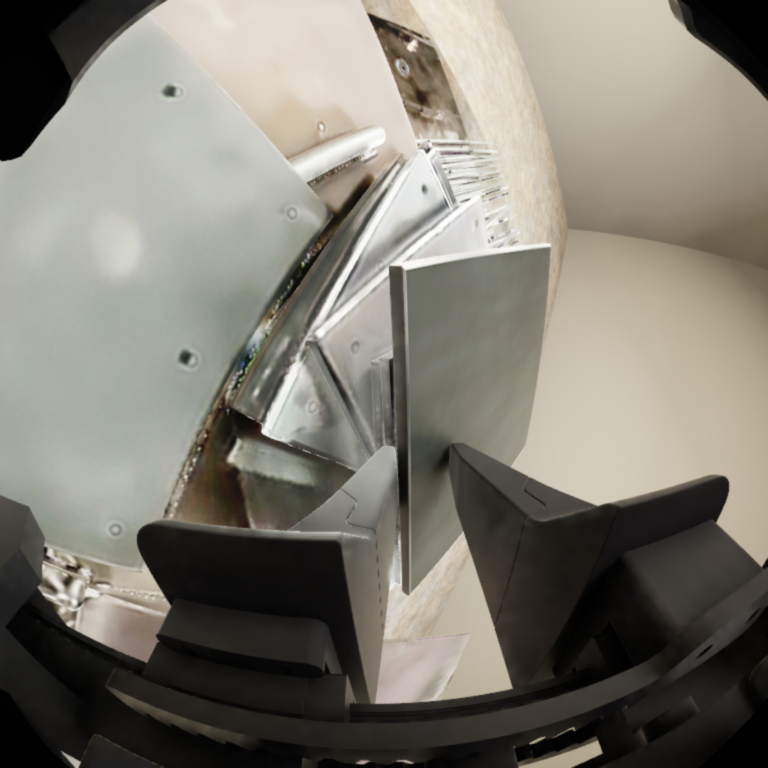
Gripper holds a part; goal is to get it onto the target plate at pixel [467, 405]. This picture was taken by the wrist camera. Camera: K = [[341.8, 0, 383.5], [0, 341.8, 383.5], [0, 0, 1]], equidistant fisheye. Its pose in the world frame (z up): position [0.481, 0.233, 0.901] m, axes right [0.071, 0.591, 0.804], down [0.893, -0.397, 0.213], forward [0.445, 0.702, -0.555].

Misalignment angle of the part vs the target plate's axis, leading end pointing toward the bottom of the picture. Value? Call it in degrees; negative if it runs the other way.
-3
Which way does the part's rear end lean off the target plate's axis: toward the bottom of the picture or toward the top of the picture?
down
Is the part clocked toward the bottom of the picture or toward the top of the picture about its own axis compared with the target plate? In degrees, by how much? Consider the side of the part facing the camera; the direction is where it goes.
0 degrees
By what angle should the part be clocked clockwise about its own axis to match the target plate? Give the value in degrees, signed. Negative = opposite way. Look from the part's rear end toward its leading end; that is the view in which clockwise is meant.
0
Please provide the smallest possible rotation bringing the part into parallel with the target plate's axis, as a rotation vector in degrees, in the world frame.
[-4, -1, 0]
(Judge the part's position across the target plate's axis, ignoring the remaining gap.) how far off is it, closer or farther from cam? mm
closer, 21.2 mm
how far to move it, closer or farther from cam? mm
farther, 21.2 mm
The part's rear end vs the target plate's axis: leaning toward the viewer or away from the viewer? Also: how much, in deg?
toward, 3 degrees
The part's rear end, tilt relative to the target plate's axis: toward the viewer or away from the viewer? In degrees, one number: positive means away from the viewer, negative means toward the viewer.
-3
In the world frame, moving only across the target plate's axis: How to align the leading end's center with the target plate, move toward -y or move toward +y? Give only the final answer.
+y
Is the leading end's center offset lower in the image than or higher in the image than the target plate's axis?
higher
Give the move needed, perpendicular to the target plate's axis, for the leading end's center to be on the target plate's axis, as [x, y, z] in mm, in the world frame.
[14.4, 16.0, 0.0]
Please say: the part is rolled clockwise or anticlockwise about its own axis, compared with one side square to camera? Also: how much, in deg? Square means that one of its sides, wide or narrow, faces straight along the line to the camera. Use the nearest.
anticlockwise, 31 degrees
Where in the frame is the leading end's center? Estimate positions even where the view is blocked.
(490, 401)
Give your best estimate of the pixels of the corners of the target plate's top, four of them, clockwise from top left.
(387, 359), (510, 287), (500, 423), (400, 555)
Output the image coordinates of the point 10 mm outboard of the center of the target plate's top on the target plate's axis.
(486, 410)
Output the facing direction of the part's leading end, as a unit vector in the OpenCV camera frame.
[-0.76, -0.26, 0.59]
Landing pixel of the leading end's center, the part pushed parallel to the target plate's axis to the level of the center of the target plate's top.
(454, 392)
